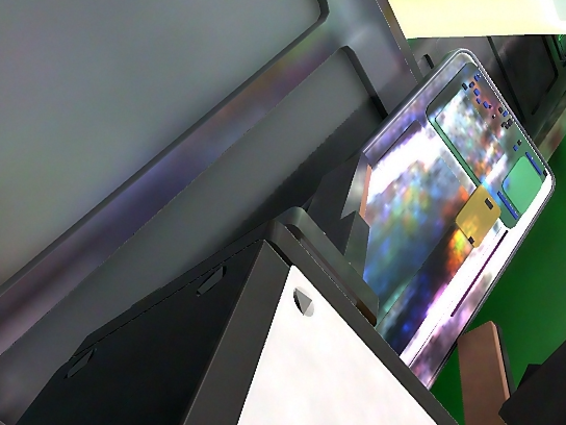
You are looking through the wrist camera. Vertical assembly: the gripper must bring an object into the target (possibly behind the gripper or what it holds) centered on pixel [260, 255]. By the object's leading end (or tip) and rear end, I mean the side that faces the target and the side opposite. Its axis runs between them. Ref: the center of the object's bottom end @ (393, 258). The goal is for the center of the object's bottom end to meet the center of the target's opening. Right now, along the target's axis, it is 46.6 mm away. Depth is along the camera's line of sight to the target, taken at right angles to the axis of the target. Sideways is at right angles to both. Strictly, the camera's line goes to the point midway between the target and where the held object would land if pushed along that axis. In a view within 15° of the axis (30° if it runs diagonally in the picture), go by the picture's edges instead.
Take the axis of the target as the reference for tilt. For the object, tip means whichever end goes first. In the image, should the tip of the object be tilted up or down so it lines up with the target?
up
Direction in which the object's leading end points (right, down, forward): [-0.58, 0.14, 0.80]
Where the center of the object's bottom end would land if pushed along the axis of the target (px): (314, 236)

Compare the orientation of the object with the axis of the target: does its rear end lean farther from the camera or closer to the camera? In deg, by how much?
13 degrees closer

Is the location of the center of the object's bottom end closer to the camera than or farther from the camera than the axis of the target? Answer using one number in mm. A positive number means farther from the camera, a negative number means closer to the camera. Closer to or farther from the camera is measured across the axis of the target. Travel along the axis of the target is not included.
22.9
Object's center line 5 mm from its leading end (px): (401, 259)
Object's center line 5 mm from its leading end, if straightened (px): (403, 261)
